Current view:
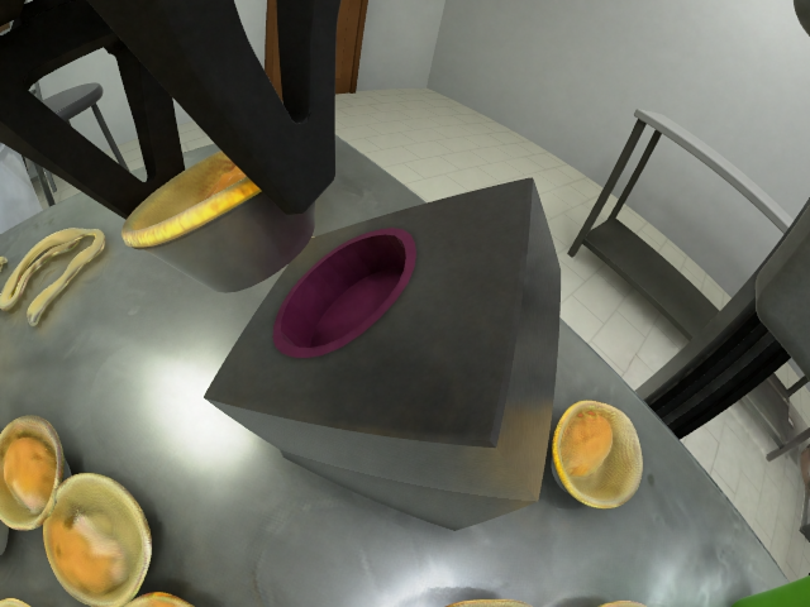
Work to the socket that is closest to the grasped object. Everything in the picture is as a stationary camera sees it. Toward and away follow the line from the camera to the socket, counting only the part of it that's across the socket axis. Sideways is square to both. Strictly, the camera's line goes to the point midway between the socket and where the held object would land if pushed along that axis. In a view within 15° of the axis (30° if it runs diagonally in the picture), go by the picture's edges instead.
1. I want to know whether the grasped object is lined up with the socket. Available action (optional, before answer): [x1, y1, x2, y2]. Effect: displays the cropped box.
[150, 100, 520, 470]
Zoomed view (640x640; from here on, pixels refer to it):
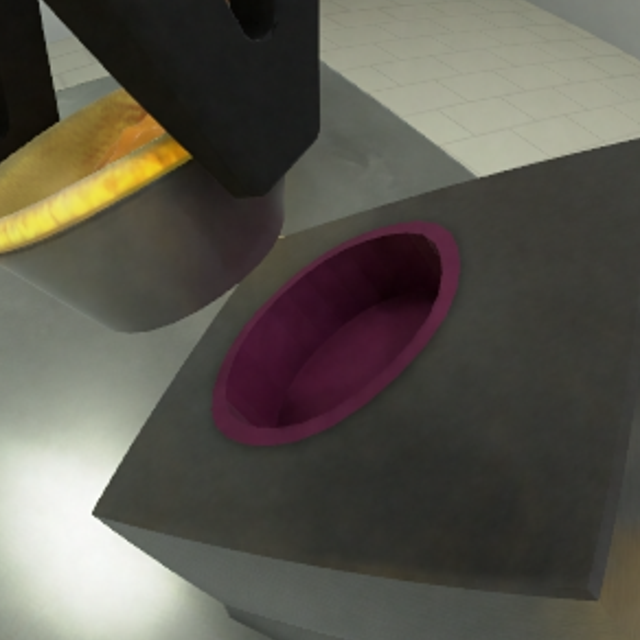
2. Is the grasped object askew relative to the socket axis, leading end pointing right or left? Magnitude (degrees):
left, 10°
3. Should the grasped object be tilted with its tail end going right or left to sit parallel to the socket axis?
left
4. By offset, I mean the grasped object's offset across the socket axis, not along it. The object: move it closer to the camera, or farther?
Farther
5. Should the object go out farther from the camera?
Yes
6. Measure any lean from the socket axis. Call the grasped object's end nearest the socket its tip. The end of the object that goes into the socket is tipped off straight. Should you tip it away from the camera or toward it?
toward
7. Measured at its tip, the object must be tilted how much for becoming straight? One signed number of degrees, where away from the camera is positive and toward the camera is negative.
-8°
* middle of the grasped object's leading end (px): [192, 264]
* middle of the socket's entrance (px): [328, 321]
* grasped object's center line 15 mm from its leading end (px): [144, 178]
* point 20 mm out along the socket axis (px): [257, 232]
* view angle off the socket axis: 63°
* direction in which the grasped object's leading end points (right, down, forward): [0.25, 0.71, 0.66]
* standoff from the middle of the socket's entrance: 24 mm
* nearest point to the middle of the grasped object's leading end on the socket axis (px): [242, 213]
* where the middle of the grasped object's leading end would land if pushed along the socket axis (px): [287, 370]
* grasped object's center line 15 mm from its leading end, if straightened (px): [127, 187]
